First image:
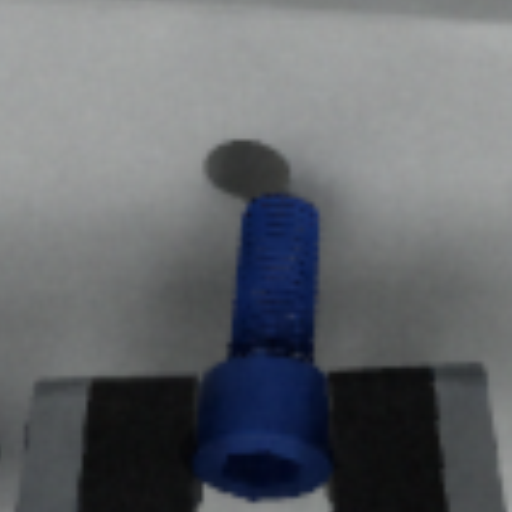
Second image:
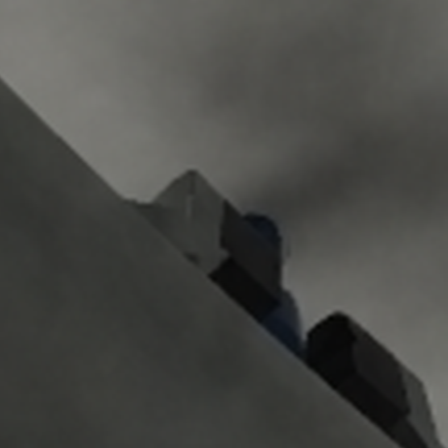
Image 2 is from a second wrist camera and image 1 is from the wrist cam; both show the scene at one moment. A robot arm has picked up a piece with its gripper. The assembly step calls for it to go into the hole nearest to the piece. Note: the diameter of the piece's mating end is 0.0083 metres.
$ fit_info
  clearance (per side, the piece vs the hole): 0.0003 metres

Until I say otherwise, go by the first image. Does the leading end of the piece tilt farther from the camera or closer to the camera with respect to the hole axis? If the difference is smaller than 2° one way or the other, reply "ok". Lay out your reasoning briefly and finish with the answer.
If it were straight, the piece would be seen about 50° from end-on
It's seen about 53° from end-on
Its rear end leans 53 - 50 = 3° farther from the camera, so its leading end points closer to the camera
Answer: Closer

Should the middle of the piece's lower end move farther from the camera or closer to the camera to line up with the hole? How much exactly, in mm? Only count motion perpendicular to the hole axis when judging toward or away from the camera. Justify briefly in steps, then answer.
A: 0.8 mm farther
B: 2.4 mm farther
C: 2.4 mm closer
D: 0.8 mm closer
The first image: leading end at (281, 214), hole at (246, 170)
The second image: leading end at (251, 238), hole at (258, 252)
Let g be the gap along the axis, d the offset away from the first image's camera, and s the offset to the right in the first image
s ≈ 4.3 mm
In the first image it looks 4.1 mm out along the axis: 0.74 g + 0.67 d - 0.01 s = 4.1
In the second image it looks -2.0 mm out along the axis: 0.57 g - 0.55 d - 0.61 s = -2.0
Solving: g = 3.4 mm, d = 2.4 mm
Answer: C

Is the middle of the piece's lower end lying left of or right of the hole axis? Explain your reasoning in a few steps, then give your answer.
Leading end at (281, 214), hole at (246, 170)
Gap along the axis ≈ 3.5 mm
Pushed straight in, it lands at (284, 190)
Its miss has a component of 39.7 px right
Scale that way ≈ 9.3 px/mm
Offset = 39.7 / 9.3 = 4.3 mm
Answer: Right
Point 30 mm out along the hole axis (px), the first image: (210, 420)
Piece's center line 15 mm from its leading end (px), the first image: (271, 338)
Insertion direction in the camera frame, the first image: [0.04, -0.65, 0.76]
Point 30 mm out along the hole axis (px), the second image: (250, 386)
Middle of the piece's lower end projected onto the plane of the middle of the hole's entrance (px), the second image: (252, 225)
